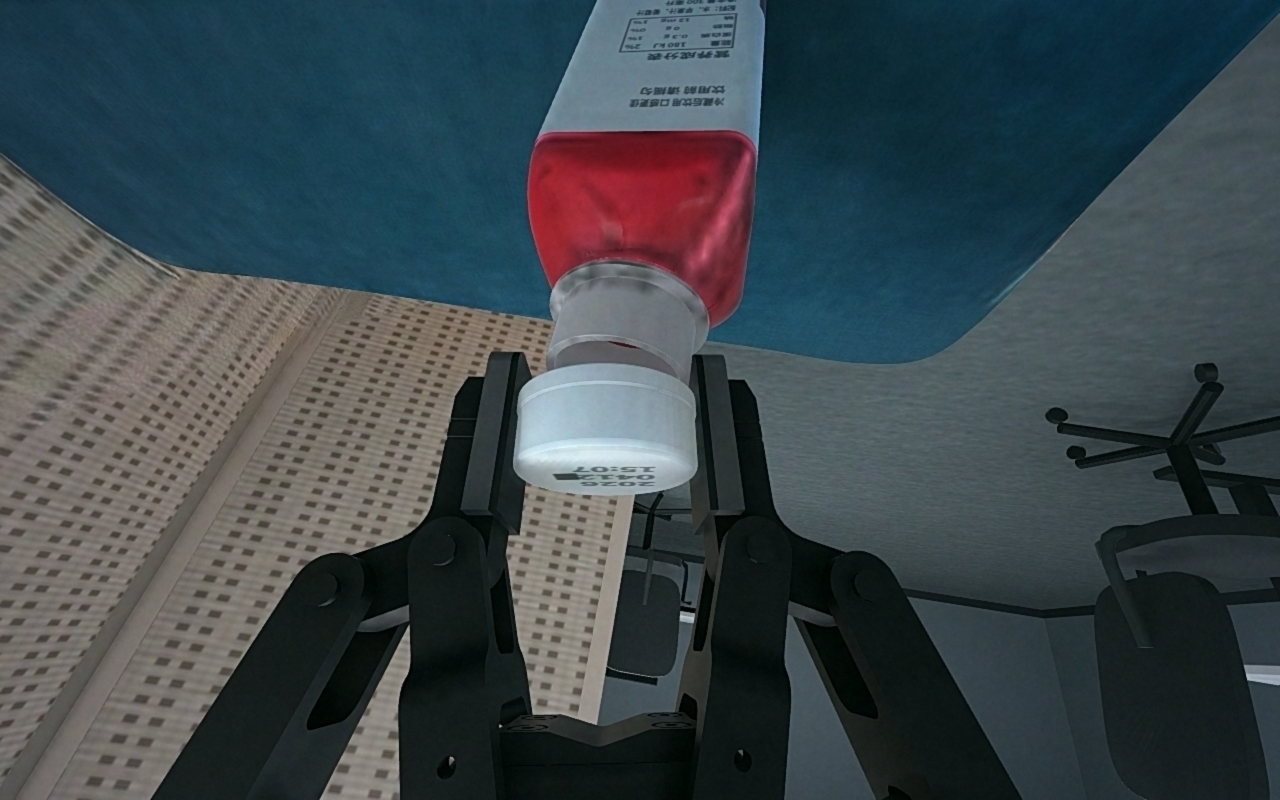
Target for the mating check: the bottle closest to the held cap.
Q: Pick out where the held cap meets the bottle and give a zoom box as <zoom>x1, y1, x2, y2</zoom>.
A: <zoom>440, 260, 750, 570</zoom>
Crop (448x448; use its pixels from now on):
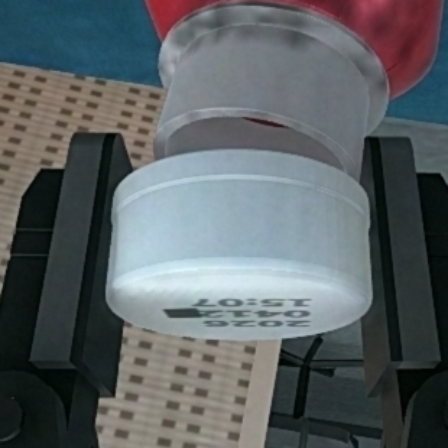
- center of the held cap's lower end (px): (242, 209)
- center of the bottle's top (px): (255, 172)
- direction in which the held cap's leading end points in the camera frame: [-0.01, -0.91, 0.42]
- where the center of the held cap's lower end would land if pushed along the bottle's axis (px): (249, 176)
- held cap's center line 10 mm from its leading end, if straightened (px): (230, 266)
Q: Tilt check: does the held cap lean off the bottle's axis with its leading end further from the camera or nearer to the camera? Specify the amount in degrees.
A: 2.2° nearer
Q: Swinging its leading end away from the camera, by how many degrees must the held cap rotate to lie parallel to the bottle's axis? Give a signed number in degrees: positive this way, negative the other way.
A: +2.2
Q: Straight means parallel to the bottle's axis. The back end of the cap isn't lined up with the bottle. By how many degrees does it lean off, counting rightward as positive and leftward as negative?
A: +9.9°
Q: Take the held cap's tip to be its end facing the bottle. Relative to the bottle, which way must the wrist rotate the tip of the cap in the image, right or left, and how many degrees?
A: Right, 9.9 degrees
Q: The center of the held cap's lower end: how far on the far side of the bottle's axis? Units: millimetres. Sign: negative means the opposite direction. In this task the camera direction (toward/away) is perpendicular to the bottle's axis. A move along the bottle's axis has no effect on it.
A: +1.7
